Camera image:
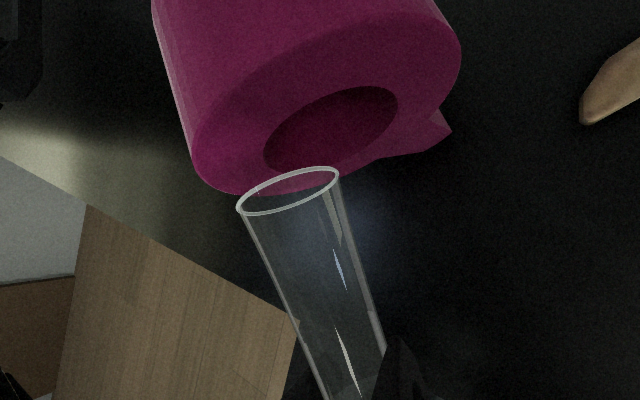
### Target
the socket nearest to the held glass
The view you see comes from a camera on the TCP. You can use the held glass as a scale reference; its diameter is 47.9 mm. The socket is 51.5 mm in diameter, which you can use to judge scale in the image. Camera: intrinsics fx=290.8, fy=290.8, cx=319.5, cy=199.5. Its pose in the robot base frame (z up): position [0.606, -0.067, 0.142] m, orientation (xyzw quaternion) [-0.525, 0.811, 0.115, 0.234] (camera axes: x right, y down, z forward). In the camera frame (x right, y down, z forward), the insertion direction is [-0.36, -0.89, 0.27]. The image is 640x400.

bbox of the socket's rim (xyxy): [263, 86, 397, 173]
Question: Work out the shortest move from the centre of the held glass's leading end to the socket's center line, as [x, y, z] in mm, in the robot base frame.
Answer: [0.9, -33.1, 12.9]
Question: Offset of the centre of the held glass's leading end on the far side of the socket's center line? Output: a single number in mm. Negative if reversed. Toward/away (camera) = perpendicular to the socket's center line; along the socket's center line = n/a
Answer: 26
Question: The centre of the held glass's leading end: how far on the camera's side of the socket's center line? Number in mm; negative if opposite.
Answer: -26
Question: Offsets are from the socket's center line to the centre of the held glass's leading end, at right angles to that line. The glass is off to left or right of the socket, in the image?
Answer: Left
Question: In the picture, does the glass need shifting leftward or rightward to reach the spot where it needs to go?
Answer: It needs shifting rightward.
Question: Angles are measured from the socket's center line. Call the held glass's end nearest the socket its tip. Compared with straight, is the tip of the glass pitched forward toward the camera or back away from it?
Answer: The tip is pitched forward toward the camera.
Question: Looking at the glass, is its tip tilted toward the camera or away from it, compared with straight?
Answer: toward
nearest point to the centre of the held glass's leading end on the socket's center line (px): [335, 146]
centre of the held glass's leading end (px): [288, 191]
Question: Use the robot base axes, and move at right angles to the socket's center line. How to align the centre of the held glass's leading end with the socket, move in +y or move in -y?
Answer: -y
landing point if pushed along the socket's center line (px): [285, 184]
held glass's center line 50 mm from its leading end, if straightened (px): [330, 301]
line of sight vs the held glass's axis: 73°
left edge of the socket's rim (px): [266, 164]
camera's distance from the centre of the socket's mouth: 10.9 cm
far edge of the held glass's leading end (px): [297, 202]
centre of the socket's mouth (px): [331, 137]
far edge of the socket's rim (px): [335, 163]
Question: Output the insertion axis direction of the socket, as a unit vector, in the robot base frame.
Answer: [1.00, 0.03, 0.00]
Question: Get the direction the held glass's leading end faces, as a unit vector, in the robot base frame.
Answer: [1.00, 0.00, 0.04]
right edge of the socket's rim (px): [397, 110]
